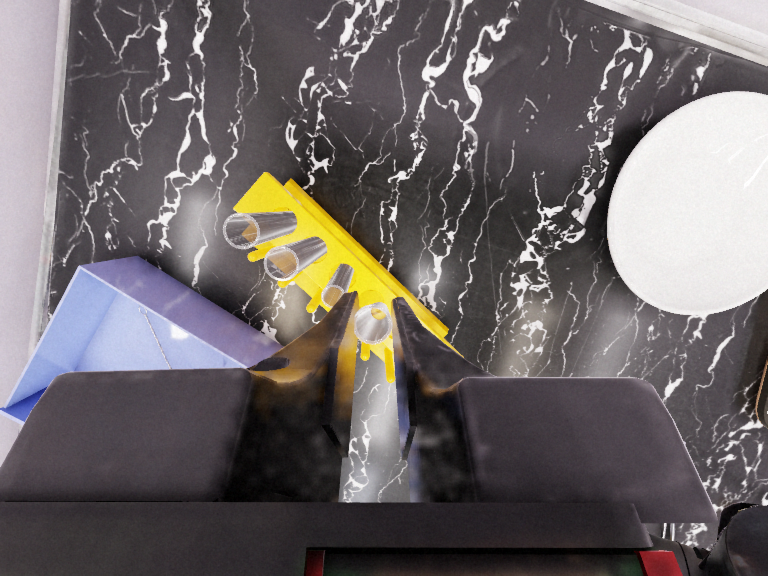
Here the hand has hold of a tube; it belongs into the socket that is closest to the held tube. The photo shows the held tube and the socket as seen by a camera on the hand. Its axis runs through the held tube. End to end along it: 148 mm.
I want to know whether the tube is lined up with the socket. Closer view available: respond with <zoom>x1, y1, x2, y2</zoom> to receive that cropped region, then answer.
<zoom>340, 260, 440, 360</zoom>
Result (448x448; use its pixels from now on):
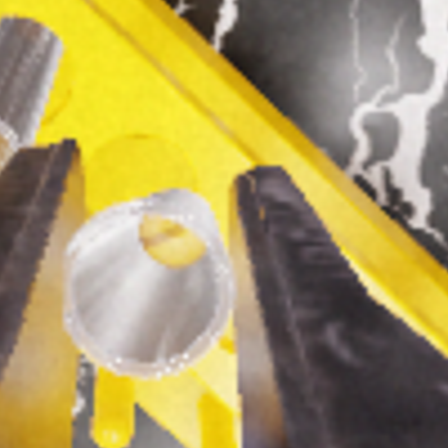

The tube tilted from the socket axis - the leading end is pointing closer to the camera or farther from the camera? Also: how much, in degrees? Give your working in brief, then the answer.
If it were straight, the tube would be seen about 16° from end-on
It's seen about 2° from end-on
Its rear end leans 16 - 2 = 14° closer to the camera, so its leading end points farther from the camera
Answer: farther, 14 degrees

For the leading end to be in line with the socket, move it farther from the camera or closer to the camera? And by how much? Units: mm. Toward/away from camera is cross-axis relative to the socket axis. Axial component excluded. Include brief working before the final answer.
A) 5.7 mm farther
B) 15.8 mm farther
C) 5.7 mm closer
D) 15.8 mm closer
Leading end at (176, 229), socket at (138, 191)
Gap along the axis ≈ 5.9 mm
Pushed straight in, it lands at (175, 220)
Its miss has a component of 29.1 px farther from the camera
Scale that way ≈ 5.15 px/mm
Offset = 29.1 / 5.15 = 5.7 mm
Answer: C

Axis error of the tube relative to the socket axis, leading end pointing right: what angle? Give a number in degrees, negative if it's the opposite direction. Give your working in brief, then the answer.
Leading end at (176, 229)
50 mm back along its center line: (170, 240)
If it were straight, that would be at (180, 322)
The difference has a component of 10.0 px left
At about 6.6 px/mm, that's 10.0 / 6.6 = 1.5 mm
Its rear end leans asin(1.5 / 50) = 2° that way, so its leading end points right
Answer: 2
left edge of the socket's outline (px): (78, 192)
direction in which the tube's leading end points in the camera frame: [0.00, 0.03, 1.00]
